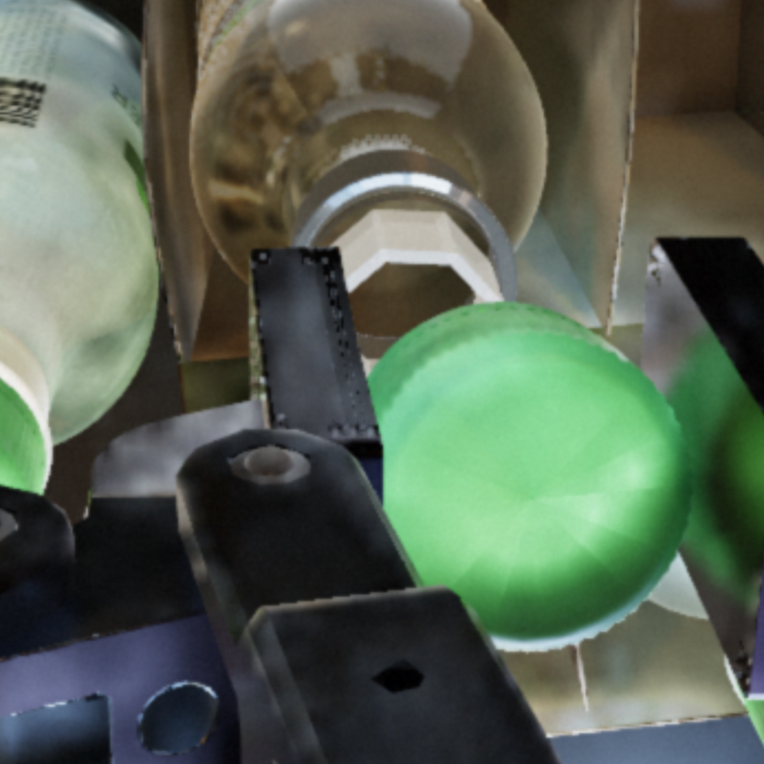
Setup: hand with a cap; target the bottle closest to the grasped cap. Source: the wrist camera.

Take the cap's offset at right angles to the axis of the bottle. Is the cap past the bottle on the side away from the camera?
No

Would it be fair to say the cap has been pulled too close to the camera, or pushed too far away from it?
pulled

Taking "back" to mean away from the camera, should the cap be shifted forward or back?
back

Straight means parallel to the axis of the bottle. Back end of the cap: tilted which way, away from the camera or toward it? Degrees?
Toward the camera, 12°

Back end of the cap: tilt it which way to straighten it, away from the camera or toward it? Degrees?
Away from the camera, 12°

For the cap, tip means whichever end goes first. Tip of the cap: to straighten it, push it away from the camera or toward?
Toward

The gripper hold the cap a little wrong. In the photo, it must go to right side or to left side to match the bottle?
Left side

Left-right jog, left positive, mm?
5 mm

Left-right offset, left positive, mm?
-5 mm

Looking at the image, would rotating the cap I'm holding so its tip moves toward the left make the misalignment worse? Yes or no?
Yes

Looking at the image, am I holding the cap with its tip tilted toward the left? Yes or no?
Yes
